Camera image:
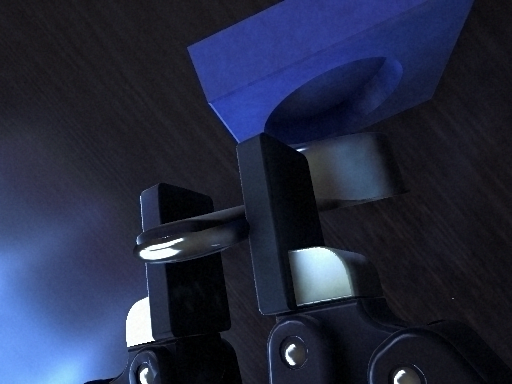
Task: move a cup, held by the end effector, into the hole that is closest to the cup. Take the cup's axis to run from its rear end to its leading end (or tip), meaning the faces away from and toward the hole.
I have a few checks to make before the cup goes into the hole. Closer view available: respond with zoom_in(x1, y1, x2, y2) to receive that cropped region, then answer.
zoom_in(210, 0, 490, 280)
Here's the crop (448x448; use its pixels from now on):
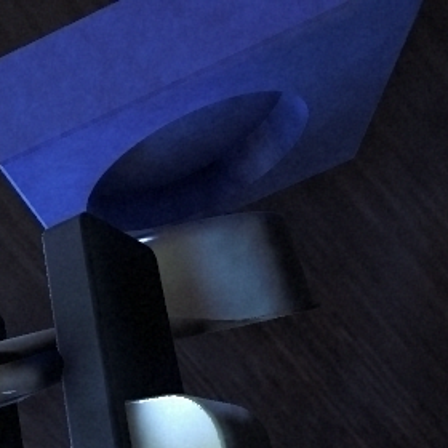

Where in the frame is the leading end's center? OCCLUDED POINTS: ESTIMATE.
(178,239)

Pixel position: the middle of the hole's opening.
(195,170)

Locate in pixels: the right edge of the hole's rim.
(308,114)

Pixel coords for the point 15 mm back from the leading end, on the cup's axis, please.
(191,296)

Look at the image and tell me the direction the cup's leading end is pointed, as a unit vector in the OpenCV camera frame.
[-0.21, -0.98, 0.07]

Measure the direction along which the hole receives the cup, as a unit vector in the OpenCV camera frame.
[-0.35, -0.89, 0.28]

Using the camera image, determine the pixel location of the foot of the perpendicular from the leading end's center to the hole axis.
(211,203)

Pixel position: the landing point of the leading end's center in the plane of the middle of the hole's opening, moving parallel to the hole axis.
(163,208)

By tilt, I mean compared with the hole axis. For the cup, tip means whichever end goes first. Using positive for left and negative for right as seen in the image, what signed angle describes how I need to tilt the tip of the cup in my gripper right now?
12°

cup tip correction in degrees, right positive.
-12

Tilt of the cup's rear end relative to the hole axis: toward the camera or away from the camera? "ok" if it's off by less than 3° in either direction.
Away

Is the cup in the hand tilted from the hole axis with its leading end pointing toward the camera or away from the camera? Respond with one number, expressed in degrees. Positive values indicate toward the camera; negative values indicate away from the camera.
10

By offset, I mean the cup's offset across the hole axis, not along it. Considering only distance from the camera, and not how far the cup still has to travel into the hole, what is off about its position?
It is too far from the camera

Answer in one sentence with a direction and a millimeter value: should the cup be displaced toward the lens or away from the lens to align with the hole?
It should be displaced 13.1 mm toward the lens.
